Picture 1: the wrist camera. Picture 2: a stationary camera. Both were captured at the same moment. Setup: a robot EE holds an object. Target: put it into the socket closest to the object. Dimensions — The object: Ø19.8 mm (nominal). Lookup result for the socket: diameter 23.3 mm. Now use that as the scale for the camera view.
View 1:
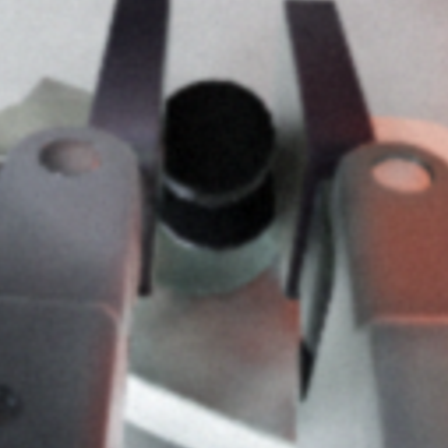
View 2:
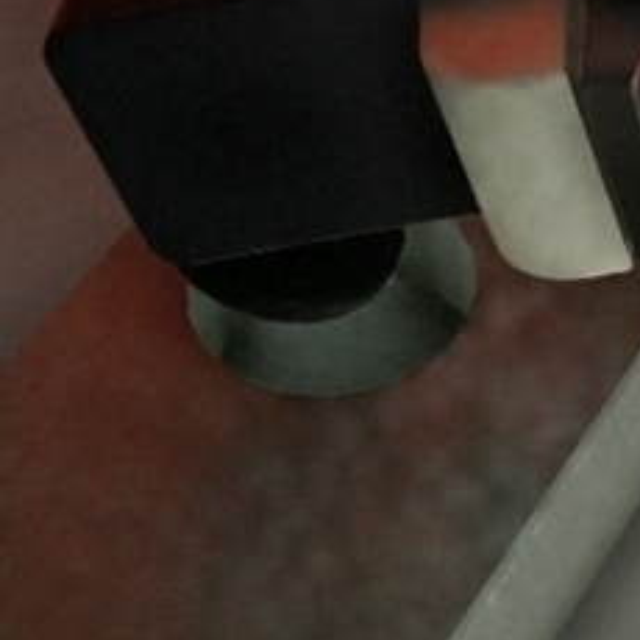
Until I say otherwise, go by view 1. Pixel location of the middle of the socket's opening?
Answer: (205, 228)
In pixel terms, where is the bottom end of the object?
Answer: (217, 190)
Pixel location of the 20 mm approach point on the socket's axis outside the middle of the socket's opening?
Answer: (192, 141)
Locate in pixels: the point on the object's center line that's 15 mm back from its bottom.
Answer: (214, 153)
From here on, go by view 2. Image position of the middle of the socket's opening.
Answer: (333, 284)
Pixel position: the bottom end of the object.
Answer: (277, 235)
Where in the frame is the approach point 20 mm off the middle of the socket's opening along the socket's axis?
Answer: (301, 114)
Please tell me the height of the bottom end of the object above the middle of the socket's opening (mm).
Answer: 4 mm
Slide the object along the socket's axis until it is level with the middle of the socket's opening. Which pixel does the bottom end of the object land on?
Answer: (284, 264)
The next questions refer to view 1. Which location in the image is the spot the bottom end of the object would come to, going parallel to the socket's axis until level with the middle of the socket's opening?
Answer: (219, 205)
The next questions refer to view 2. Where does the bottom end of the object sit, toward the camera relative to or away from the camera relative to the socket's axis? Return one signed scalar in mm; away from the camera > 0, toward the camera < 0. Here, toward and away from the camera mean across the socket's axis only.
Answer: 3
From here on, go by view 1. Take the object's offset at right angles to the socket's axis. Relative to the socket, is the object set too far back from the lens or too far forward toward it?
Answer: Too far back from the lens, 4 mm.
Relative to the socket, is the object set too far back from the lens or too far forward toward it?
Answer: Too far back from the lens, 4 mm.
